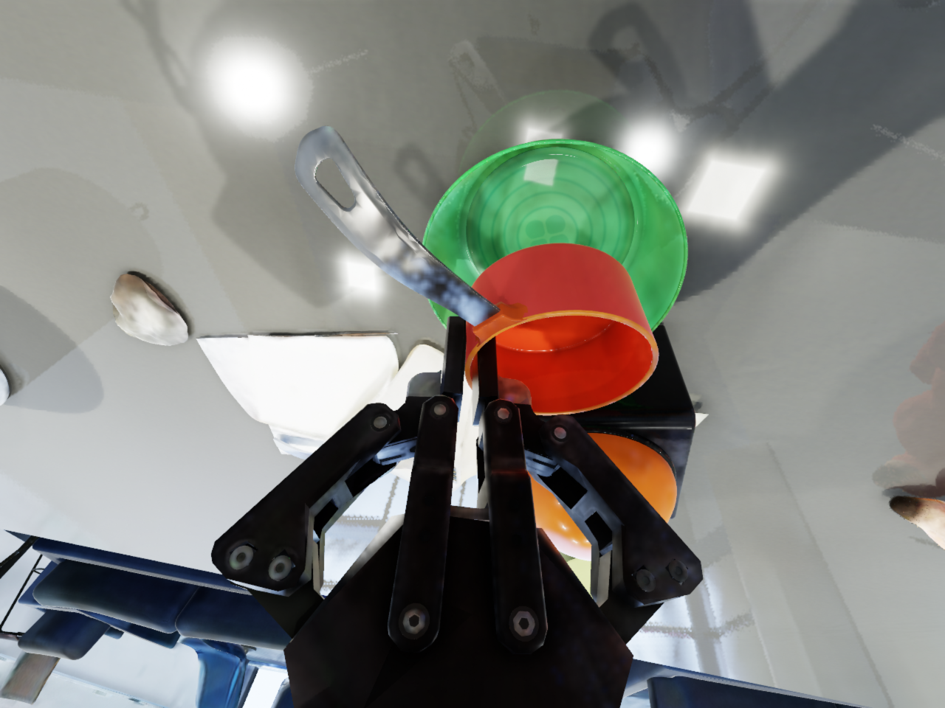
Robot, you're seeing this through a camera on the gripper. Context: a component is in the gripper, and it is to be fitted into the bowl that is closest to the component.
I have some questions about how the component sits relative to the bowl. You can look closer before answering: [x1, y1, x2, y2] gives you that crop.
[320, 70, 780, 530]
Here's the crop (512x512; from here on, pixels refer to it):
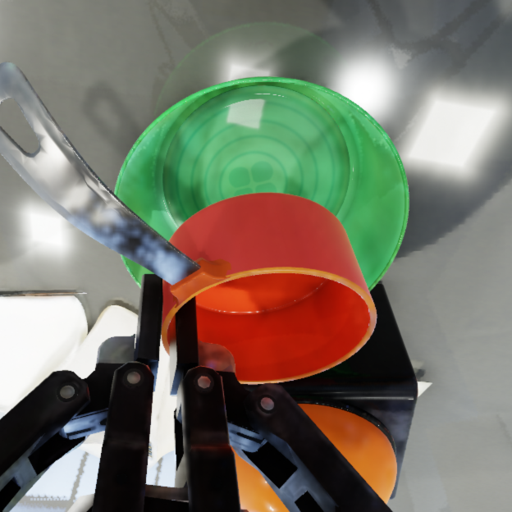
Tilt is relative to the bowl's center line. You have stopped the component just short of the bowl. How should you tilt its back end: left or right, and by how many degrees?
Left, 8°
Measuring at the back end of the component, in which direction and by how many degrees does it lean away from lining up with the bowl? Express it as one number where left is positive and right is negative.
-8°
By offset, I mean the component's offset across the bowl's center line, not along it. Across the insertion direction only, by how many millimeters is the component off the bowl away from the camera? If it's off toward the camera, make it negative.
+1.0 mm
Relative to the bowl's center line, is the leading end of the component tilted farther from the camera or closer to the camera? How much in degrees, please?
Closer, 15 degrees
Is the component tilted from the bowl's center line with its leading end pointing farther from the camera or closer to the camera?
Closer
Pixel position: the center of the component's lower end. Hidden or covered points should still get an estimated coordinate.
(248, 257)
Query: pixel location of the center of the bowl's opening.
(251, 234)
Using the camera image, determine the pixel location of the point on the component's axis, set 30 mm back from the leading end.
(258, 321)
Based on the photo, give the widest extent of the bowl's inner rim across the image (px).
289 px
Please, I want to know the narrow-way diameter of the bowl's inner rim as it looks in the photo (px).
252 px
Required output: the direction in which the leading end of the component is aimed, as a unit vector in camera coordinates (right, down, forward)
[-0.02, -0.83, 0.55]
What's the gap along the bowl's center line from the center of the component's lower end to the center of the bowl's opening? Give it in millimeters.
15.4 mm
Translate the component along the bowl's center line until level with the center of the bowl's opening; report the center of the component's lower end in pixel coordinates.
(249, 236)
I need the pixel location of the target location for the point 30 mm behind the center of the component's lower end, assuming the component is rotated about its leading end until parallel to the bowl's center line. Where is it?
(247, 306)
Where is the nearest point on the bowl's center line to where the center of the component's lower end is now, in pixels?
(250, 255)
